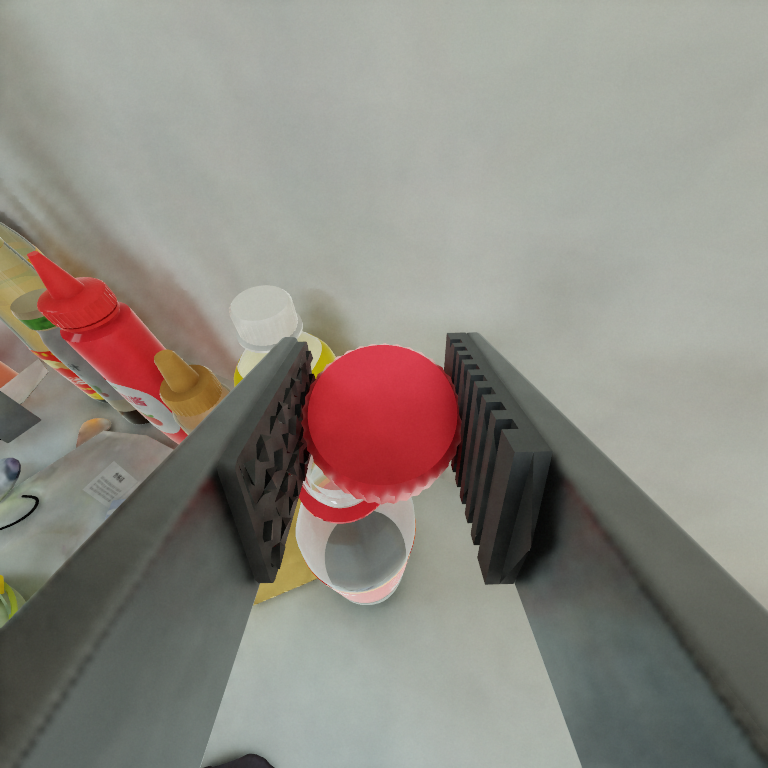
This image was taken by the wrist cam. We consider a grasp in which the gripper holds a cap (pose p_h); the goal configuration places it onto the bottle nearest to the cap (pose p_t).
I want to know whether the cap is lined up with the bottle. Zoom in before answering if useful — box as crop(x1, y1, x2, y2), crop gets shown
crop(190, 310, 500, 620)
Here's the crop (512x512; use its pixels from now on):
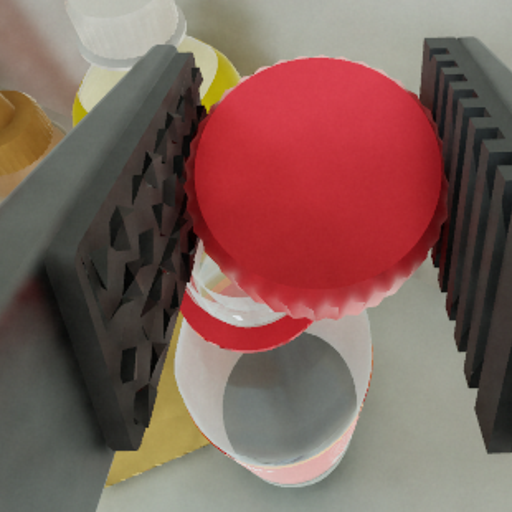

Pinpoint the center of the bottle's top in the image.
x=245, y=235

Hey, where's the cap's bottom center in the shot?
x=319, y=204

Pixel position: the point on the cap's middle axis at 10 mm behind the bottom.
x=318, y=180

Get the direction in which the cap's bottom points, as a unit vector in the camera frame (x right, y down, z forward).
[0.01, 0.44, 0.90]

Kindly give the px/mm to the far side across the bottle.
5.1

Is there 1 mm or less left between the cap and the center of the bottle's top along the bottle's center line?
no

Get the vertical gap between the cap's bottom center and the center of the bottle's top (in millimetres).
22.8 mm

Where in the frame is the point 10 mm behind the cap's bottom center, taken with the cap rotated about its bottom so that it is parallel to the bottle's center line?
x=319, y=165

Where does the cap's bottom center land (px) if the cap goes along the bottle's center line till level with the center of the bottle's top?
x=320, y=267

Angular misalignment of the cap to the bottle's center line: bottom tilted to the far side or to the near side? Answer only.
far side

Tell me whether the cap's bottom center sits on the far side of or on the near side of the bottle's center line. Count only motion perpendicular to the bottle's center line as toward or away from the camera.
near side

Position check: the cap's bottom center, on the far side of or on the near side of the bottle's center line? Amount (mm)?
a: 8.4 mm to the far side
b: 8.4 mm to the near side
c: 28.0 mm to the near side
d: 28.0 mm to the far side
b

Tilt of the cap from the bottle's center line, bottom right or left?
right

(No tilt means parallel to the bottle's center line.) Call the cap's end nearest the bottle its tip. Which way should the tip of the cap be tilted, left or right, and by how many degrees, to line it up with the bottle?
Left, 3 degrees
